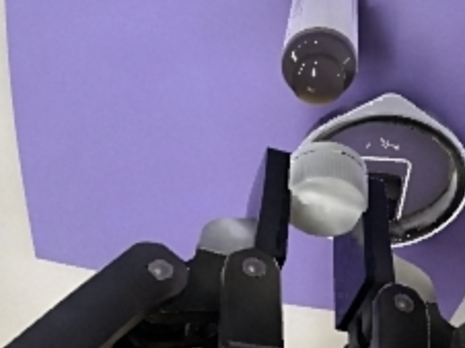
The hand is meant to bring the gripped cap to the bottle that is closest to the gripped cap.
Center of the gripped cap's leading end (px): [325, 172]
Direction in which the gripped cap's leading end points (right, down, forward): [-0.04, -0.68, 0.73]
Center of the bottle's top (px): [317, 84]

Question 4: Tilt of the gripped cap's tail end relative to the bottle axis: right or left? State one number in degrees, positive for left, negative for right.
0
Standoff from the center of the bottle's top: 35.1 mm
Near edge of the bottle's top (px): [319, 61]
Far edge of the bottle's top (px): [316, 106]
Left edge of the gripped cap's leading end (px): [284, 170]

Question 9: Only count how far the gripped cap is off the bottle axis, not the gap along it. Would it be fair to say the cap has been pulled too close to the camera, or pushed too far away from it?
pushed

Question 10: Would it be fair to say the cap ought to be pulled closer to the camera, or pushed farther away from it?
pulled
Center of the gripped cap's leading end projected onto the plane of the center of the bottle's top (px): [328, 97]
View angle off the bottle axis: 33°
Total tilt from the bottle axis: 1°
